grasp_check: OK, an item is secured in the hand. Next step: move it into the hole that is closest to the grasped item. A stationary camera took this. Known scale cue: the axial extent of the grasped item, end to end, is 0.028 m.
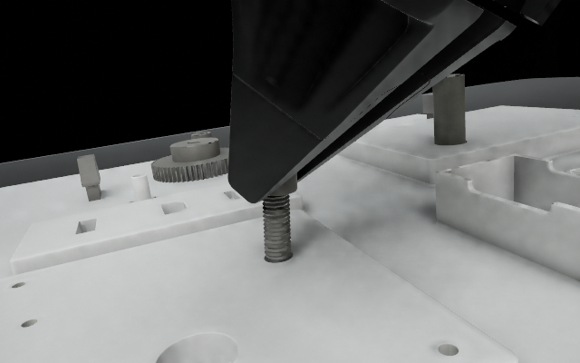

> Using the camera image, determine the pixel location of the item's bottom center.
[277, 254]
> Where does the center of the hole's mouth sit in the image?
[278, 256]
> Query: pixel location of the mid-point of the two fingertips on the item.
[259, 189]
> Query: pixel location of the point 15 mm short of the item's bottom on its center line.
[276, 207]
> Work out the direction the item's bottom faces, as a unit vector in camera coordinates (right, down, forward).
[0.03, 0.97, 0.25]
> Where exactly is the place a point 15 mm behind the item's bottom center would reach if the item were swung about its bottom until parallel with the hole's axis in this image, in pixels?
[271, 207]
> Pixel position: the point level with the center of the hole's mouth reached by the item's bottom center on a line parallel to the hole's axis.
[278, 258]
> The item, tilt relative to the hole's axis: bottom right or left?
left
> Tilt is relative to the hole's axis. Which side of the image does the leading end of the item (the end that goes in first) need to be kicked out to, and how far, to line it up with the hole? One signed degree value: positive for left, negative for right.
-5°
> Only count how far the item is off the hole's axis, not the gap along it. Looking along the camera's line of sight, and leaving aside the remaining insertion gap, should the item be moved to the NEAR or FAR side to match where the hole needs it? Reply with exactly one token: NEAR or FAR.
FAR
